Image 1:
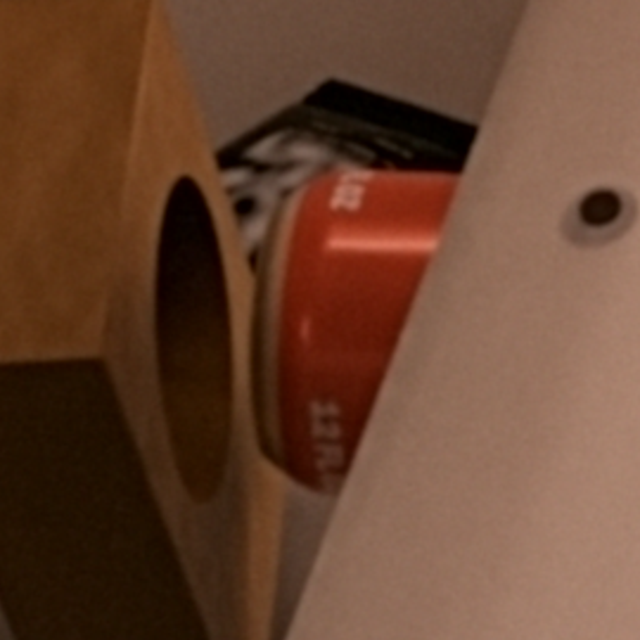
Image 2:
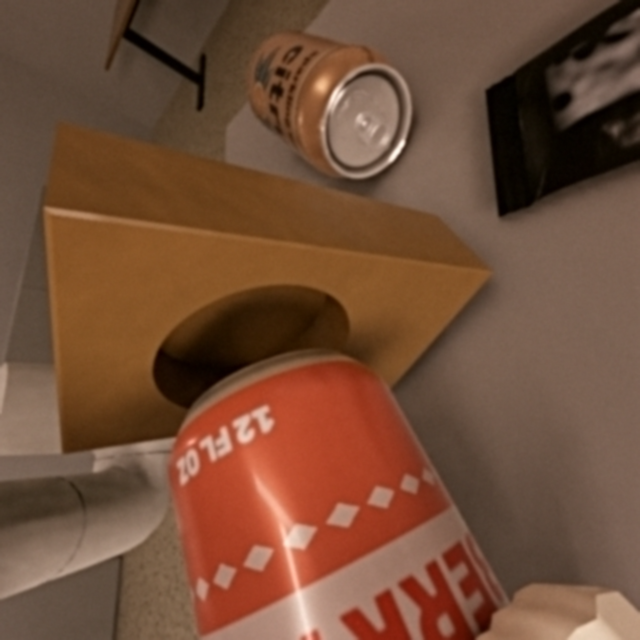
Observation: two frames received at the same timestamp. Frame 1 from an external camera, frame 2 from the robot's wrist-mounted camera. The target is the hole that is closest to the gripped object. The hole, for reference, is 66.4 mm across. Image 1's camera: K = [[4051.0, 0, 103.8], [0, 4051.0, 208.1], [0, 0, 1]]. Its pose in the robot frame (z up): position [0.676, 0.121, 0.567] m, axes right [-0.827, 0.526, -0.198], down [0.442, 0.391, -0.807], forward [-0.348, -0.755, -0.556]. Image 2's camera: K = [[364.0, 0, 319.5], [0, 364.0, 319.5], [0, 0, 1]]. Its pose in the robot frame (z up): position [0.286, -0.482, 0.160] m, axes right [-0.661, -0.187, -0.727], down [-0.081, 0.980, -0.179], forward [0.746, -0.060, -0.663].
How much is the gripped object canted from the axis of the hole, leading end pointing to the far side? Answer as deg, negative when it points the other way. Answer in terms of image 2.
-6
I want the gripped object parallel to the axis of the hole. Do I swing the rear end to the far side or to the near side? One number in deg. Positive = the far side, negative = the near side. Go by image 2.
-6
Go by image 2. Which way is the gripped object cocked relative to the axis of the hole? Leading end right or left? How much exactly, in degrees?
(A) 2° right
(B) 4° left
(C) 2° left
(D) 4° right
C
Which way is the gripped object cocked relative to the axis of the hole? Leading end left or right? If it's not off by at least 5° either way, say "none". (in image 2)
none
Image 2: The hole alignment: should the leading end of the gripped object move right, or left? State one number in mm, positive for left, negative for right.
-0.1
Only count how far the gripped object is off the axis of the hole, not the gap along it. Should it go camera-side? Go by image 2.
No.
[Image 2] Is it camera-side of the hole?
Yes.
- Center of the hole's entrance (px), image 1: [195, 340]
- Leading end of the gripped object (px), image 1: [274, 329]
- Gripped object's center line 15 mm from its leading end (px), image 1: [348, 333]
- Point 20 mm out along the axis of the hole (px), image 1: [293, 334]
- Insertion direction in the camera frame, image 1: [-0.97, 0.06, 0.25]
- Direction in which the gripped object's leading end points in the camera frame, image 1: [-0.97, -0.05, 0.24]
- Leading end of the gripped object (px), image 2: [272, 397]
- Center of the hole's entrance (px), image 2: [260, 358]
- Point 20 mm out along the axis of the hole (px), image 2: [277, 409]
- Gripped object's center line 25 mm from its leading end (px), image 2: [302, 477]
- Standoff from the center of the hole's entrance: 16.3 mm
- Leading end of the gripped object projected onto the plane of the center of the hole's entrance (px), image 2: [258, 356]
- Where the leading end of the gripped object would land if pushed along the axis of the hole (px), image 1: [195, 334]
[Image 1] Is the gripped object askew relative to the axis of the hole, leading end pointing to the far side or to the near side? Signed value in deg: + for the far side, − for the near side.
-1
